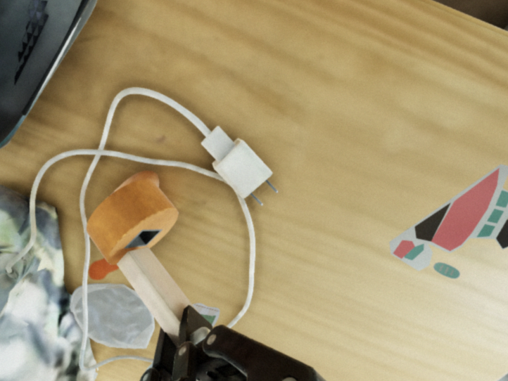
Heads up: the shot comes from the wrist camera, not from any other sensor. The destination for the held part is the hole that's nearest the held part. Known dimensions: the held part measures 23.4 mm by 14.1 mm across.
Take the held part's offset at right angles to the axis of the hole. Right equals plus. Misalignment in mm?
-13.2 mm
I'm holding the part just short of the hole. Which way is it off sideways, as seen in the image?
Left.
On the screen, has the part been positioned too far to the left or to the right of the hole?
It has been positioned too far to the left.
